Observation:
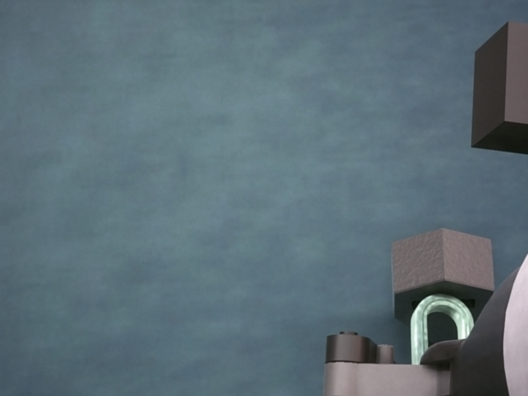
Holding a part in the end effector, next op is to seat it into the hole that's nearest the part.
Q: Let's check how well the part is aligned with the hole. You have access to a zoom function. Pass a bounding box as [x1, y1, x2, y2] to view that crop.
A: [390, 250, 510, 370]
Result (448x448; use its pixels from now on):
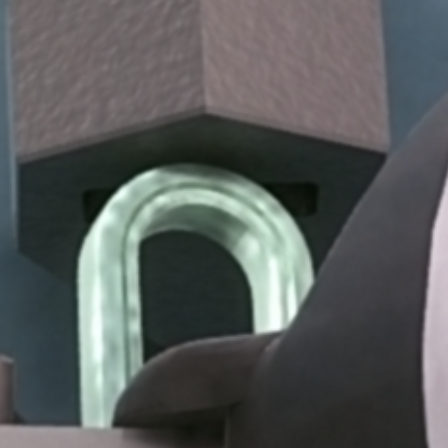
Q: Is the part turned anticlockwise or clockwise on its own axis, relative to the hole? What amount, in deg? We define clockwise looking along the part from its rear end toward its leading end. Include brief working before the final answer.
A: Across its leading end, its midline runs from [134, 170] to [246, 183]
Matched to the hole, that would run from [131, 178] to [249, 175]
So it's rolled about 16° clockwise
Answer: Clockwise, 16 deg
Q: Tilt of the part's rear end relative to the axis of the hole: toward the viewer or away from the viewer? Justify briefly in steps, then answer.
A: Leading end at [190, 177]
10 mm back along its center line: [195, 277]
If it were straight, that would be at [196, 279]
The difference has a component of 1.8 px toward the viewer
At about 4.64 px/mm, that's 1.8 / 4.64 = 0.4 mm
Its rear end leans asin(0.4 / 10) = 2° that way, so its leading end points away from the viewer
Answer: Toward
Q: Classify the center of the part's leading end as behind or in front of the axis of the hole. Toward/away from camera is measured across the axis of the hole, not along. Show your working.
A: Leading end at [190, 177], hole at [200, 203]
Gap along the axis ≈ 0.3 mm
Pushed straight in, it lands at [190, 173]
Its miss has a component of 29.6 px toward the viewer
Scale that way ≈ 4.7 px/mm
Offset = 29.6 / 4.7 = 6.3 mm
Answer: In front
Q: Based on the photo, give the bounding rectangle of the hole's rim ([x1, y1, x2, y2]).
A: [81, 181, 319, 224]
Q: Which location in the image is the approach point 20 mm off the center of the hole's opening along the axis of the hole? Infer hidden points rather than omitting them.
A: [211, 408]
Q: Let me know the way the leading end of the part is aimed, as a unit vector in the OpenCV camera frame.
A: [0.00, -0.86, 0.50]
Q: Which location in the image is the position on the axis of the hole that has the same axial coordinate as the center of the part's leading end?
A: [200, 206]
